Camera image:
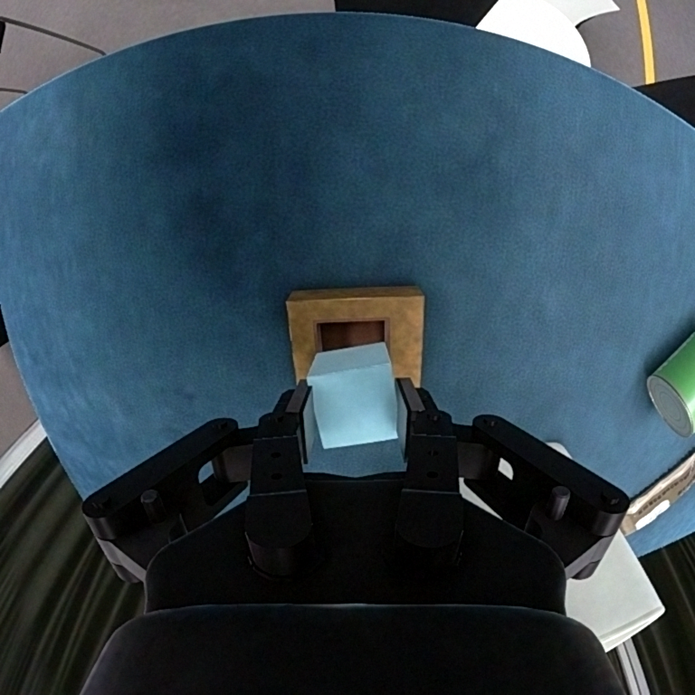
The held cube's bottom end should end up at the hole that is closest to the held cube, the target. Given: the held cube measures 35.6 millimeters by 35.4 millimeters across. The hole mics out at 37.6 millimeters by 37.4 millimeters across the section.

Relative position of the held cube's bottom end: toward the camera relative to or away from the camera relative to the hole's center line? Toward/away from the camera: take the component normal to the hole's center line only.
Away
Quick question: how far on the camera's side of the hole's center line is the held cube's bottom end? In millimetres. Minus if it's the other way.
-8
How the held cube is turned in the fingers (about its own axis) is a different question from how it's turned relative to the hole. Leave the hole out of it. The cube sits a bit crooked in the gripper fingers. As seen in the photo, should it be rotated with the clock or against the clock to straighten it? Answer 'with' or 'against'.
with
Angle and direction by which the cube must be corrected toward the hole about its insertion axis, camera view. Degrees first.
8° clockwise
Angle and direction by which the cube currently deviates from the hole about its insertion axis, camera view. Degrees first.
8° counterclockwise
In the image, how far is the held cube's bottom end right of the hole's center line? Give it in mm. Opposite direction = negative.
2
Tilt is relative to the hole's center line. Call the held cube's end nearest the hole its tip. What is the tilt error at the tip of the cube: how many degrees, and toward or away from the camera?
11° away from the camera
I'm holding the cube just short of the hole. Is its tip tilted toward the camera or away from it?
Away from the camera.
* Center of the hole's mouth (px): (352, 353)
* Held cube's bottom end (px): (356, 379)
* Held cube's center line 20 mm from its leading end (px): (355, 394)
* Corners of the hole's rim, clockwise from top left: (316, 323), (386, 320), (386, 380), (321, 383)
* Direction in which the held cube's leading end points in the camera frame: [0.03, -0.26, 0.97]
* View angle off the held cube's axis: 20°
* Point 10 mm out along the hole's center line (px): (352, 361)
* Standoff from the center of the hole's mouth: 15 mm
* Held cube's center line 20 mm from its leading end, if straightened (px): (356, 401)
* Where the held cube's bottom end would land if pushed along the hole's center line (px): (356, 366)
